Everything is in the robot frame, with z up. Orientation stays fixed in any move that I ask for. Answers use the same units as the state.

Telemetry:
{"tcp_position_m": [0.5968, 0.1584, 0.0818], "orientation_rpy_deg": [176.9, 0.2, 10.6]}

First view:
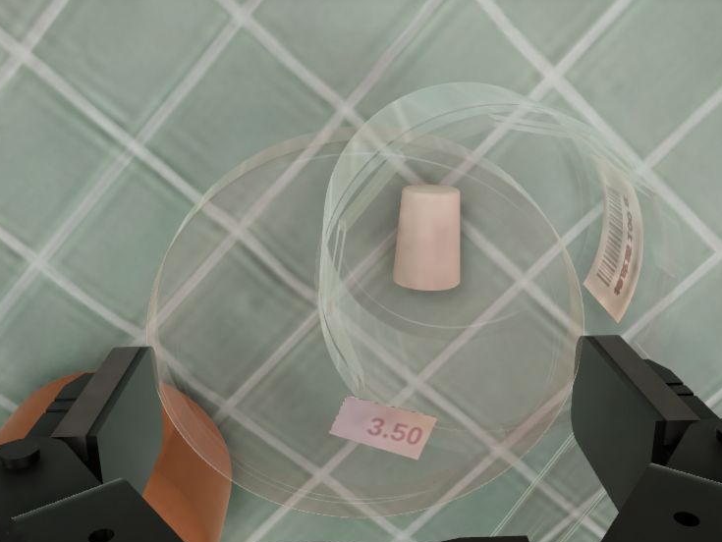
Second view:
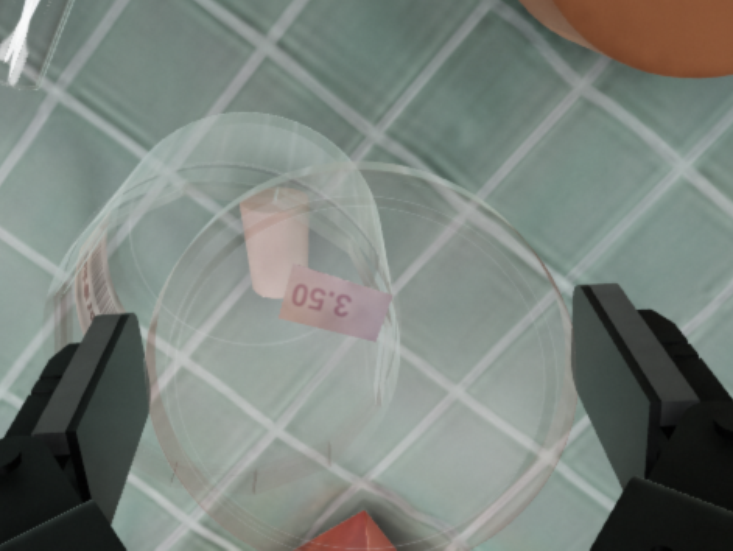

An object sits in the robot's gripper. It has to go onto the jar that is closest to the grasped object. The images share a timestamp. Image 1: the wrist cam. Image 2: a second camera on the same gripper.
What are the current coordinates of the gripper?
[0.5968, 0.1584, 0.0818]

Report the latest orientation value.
[176.9, 0.2, 10.6]

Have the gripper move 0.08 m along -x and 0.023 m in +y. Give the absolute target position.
[0.5168, 0.1814, 0.0818]
